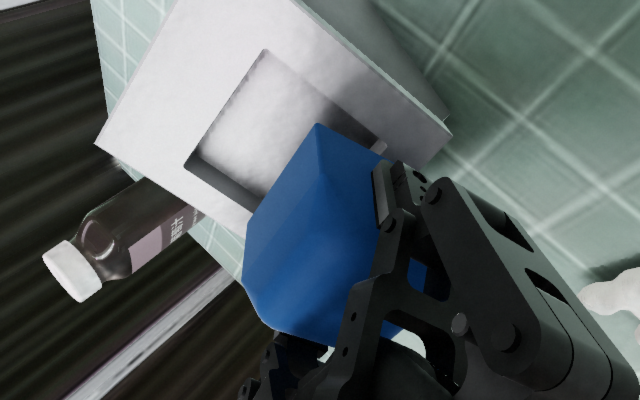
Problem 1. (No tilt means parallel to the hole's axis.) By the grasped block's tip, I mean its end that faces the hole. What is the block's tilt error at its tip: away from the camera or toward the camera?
The tip is off by 10° toward the camera.

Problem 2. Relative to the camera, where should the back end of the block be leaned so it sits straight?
Toward the camera

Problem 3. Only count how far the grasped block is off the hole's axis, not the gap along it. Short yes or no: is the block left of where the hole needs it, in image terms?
No

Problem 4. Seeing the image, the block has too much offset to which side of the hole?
The right

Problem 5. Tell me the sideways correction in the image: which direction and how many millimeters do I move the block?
Left, 27.7 mm

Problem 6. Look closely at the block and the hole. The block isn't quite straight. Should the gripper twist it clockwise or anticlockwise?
clockwise

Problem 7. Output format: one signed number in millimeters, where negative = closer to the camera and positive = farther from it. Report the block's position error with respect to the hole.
17.5

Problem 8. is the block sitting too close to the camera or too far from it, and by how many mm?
too far from the camera, 17.5 mm

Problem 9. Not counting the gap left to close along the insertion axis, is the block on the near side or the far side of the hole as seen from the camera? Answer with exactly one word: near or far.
far

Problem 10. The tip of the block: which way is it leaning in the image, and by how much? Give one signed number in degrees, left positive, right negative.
6°
